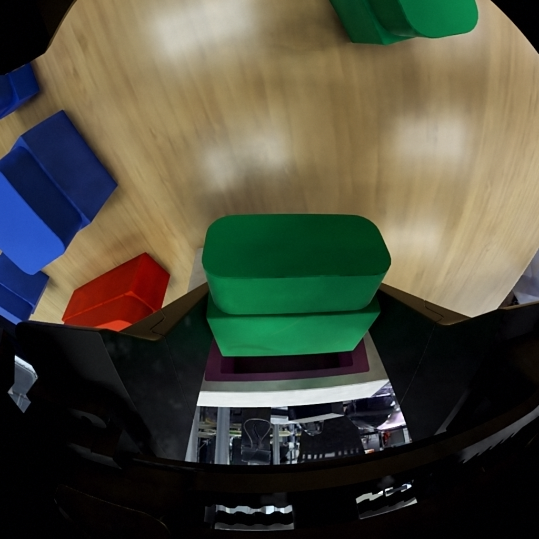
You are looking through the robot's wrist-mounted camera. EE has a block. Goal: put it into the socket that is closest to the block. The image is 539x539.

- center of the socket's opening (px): [285, 340]
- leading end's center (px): [287, 325]
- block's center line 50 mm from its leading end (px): [296, 258]
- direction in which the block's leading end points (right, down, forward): [-0.01, 0.63, 0.78]
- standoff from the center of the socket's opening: 9.4 mm
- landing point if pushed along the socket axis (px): [287, 334]
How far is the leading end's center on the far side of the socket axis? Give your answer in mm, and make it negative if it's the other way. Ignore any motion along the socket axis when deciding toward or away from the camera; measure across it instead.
3.6
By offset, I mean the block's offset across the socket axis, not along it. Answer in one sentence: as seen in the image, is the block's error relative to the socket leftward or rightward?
Its error is rightward.
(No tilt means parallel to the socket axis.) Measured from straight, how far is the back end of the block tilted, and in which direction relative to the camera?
2°, toward the camera
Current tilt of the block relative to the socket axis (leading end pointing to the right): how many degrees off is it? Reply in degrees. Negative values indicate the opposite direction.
-5
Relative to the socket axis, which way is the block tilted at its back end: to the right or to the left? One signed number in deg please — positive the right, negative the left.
5
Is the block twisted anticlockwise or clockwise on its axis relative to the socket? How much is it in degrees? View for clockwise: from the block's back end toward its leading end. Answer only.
anticlockwise, 1°
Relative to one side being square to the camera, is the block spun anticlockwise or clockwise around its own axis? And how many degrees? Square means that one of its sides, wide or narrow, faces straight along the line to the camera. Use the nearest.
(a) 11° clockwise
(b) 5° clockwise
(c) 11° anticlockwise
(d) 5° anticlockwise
c
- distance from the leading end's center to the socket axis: 3.8 mm
